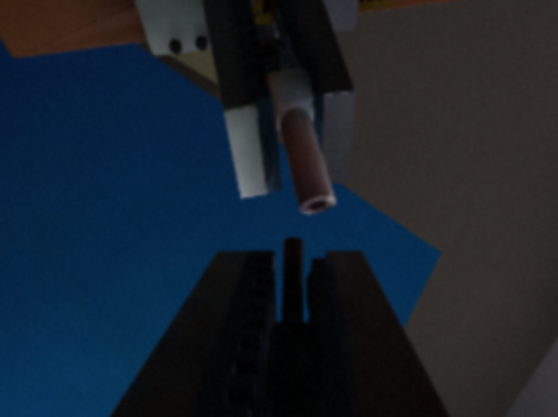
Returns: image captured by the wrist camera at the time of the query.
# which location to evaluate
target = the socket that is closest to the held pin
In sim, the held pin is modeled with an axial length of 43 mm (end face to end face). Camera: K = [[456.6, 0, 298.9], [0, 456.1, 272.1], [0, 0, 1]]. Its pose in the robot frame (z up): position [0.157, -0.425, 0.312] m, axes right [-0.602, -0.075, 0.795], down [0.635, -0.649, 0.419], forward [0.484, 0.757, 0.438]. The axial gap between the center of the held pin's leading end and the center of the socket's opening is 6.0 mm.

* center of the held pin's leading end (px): [293, 239]
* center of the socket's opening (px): [317, 204]
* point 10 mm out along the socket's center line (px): [329, 257]
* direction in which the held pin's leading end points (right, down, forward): [0.00, -0.93, 0.37]
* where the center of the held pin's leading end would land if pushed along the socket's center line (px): [287, 208]
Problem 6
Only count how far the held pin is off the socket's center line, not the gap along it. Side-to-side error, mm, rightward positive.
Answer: -5.2 mm
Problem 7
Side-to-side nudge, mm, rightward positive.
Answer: 5.2 mm
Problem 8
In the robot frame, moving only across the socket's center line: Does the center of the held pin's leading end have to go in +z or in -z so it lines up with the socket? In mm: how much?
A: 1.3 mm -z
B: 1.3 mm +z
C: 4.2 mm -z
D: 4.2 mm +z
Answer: D
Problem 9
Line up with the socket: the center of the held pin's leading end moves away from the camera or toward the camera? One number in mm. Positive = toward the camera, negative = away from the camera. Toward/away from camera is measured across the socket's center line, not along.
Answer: -1.0
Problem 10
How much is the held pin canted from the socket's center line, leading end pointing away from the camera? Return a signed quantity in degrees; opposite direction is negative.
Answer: 3
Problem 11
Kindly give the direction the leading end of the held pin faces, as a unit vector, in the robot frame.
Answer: [-0.41, 0.88, -0.23]
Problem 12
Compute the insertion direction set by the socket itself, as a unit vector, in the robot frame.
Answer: [-0.31, 0.87, -0.39]
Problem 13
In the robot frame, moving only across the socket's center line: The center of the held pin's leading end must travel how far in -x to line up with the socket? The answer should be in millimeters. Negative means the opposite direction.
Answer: 3.2
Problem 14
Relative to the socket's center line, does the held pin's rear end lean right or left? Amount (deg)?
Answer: left, 11°
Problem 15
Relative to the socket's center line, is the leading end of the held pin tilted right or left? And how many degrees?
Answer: right, 11°
